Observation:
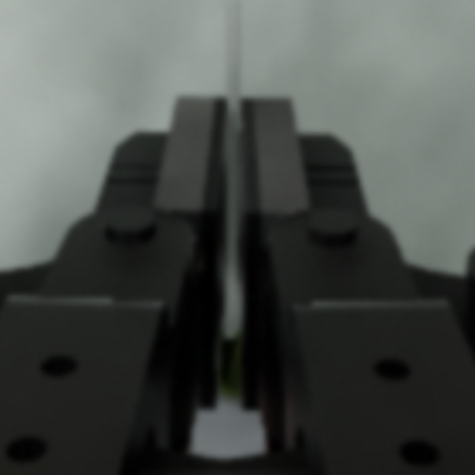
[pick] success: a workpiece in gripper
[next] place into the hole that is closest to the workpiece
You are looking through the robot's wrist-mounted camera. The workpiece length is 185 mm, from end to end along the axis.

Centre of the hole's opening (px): (228, 360)
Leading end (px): (230, 333)
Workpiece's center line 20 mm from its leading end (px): (230, 193)
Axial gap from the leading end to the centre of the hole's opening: 2.4 mm
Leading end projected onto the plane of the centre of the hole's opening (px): (226, 350)
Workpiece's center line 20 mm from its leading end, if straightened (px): (269, 196)
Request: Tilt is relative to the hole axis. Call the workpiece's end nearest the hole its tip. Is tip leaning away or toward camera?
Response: away
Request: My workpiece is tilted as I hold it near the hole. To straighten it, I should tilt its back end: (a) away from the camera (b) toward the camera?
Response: a
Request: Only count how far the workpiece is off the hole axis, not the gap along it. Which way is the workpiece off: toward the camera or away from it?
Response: Away from the camera, 2.4 mm.
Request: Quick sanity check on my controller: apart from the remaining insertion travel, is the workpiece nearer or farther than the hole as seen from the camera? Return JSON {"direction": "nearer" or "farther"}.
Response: {"direction": "farther"}
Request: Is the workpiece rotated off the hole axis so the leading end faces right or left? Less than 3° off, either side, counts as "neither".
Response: Right
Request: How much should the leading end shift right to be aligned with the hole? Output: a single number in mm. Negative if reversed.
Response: 0.7
